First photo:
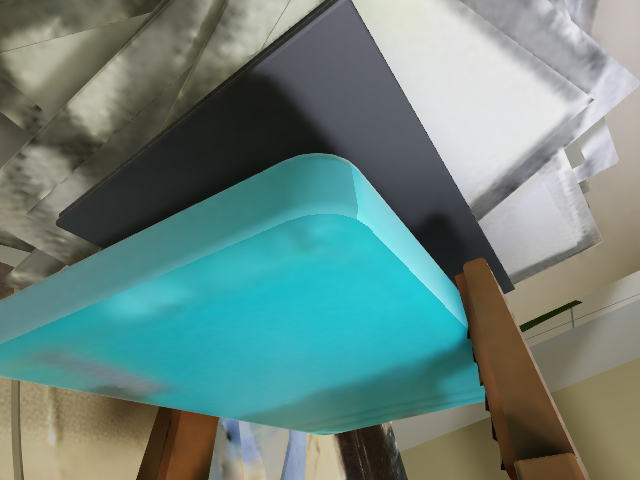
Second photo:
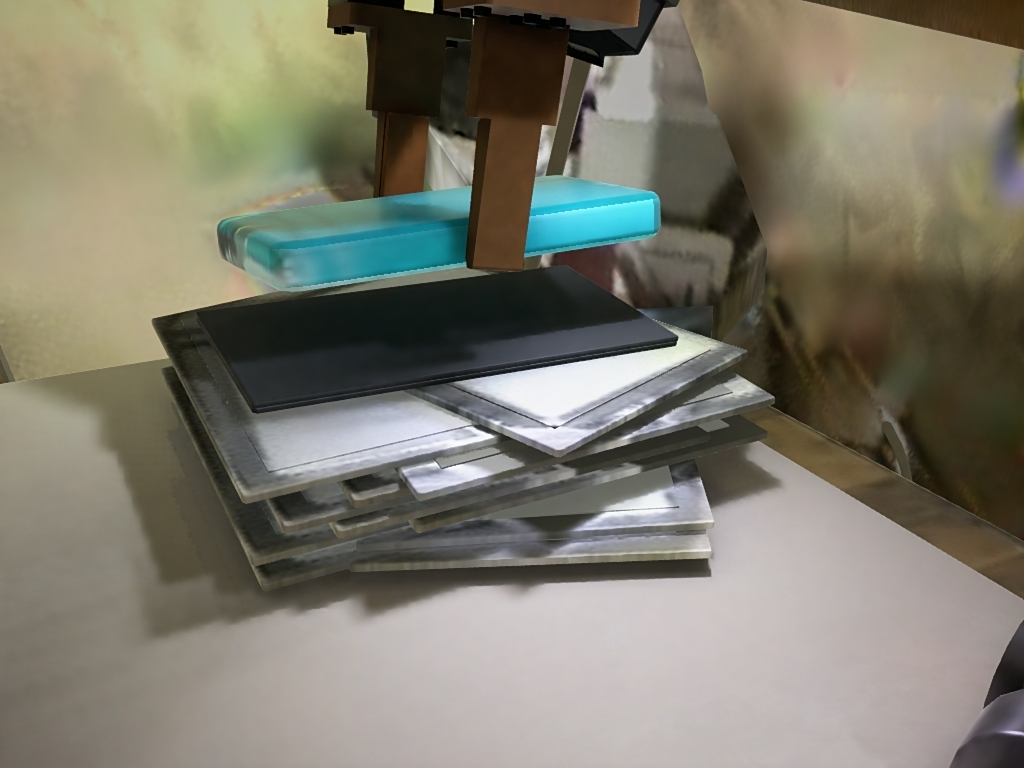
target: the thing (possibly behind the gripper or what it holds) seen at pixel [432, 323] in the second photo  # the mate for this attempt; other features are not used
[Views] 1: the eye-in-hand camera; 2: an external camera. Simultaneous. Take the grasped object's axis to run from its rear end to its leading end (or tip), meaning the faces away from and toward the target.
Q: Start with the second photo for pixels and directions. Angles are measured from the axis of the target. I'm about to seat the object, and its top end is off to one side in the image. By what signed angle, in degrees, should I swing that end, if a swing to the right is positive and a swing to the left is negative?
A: 5°
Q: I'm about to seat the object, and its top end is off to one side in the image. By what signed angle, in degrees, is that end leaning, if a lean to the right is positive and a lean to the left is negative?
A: -5°
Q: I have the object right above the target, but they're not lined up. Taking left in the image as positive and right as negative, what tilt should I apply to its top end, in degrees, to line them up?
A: -5°
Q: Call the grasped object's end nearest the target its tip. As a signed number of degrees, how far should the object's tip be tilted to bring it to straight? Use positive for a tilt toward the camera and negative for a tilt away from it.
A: -8°
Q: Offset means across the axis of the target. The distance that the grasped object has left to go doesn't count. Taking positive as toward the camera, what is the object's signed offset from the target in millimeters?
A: -11.2 mm
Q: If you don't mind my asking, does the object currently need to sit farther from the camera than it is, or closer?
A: closer
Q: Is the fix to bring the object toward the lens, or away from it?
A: Toward the lens, 11.2 mm.
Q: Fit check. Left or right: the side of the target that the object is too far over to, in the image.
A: Right
